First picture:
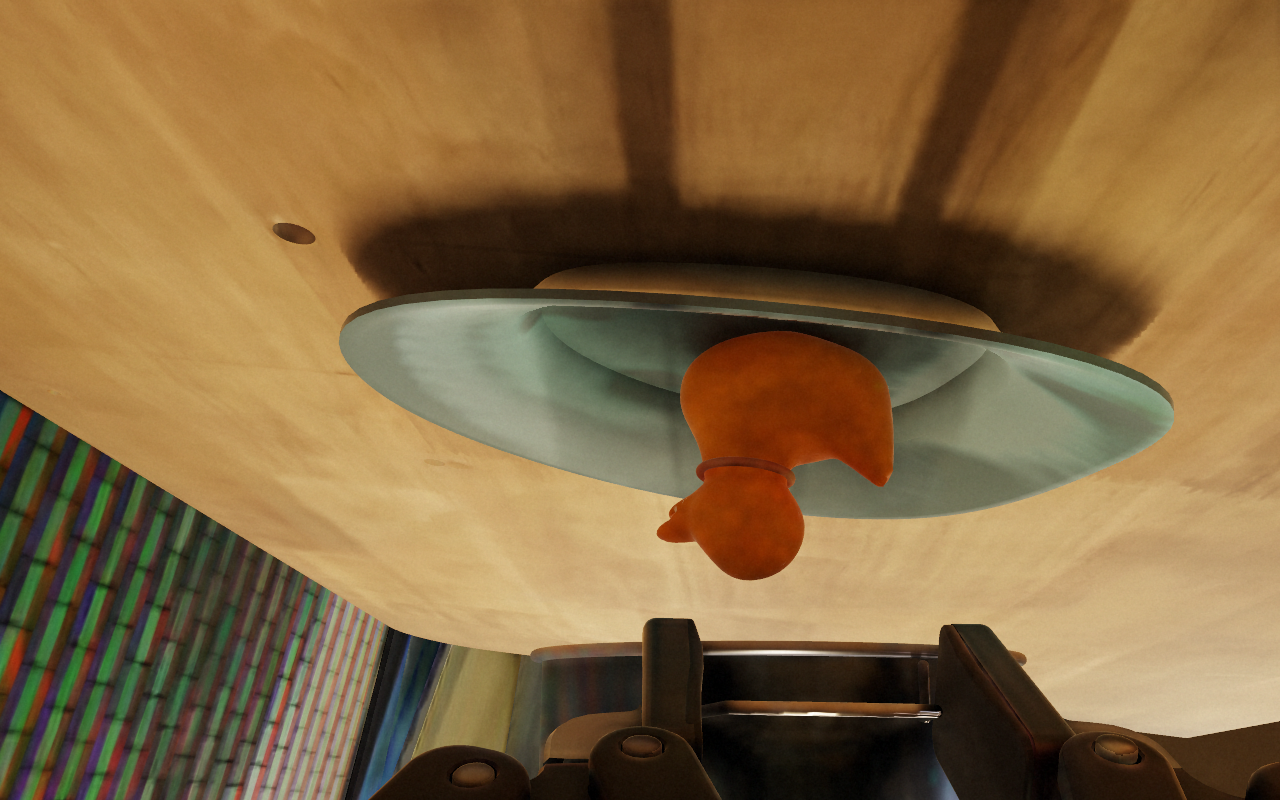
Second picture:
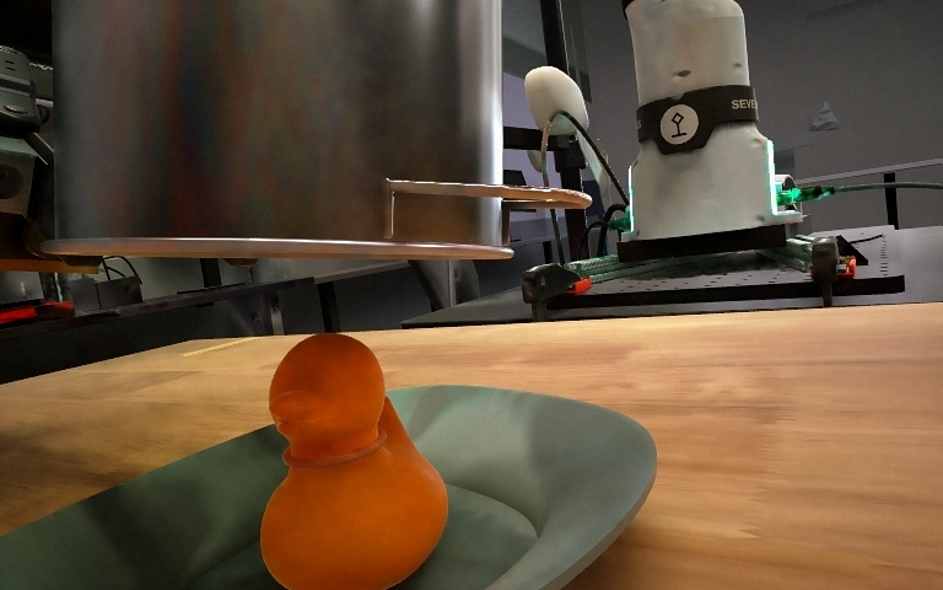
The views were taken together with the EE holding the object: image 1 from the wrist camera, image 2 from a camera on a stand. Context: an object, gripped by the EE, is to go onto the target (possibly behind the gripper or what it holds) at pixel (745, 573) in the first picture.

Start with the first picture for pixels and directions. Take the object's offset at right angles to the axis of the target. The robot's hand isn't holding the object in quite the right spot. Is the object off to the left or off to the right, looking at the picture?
It's off to the right.

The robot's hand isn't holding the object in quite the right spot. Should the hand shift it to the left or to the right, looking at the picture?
It should shift it to the left.

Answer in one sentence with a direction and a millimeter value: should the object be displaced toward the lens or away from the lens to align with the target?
It should be displaced 9.7 mm away from the lens.

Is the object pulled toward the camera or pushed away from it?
pulled

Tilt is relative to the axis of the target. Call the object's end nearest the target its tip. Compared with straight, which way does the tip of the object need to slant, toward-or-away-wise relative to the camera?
Away from the camera

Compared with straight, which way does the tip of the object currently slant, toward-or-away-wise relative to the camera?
Toward the camera

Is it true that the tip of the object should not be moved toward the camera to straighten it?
Yes

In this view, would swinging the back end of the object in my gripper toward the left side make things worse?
No

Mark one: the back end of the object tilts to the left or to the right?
right
